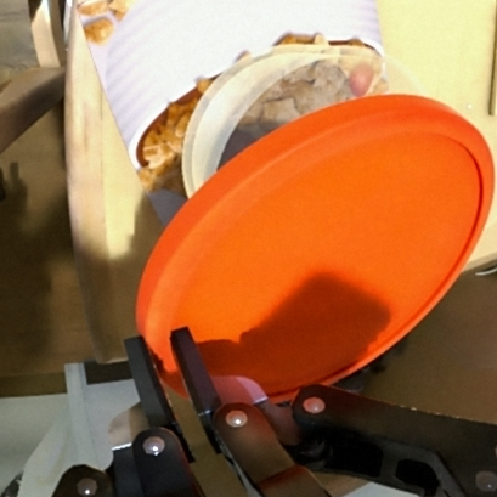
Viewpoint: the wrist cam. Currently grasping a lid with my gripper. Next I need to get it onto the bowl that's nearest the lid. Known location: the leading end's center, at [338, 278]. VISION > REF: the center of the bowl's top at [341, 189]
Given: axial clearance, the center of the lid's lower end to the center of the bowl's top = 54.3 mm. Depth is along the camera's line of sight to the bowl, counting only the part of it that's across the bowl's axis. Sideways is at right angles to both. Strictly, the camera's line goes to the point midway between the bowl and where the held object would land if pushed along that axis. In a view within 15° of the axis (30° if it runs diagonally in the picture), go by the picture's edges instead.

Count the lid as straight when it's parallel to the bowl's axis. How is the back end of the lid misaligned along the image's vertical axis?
Tilted down

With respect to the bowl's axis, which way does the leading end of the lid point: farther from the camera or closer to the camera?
Closer

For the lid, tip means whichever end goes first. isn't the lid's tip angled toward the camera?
yes

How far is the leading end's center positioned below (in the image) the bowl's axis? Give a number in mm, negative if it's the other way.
33.0

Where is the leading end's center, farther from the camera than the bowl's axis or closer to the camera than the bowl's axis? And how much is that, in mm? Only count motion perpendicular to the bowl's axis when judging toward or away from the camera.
19.7 mm closer

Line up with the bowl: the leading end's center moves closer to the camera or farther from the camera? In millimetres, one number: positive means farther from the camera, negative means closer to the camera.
19.7

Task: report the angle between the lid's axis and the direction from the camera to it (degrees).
60

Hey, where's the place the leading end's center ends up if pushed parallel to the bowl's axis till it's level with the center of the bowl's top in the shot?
[278, 220]
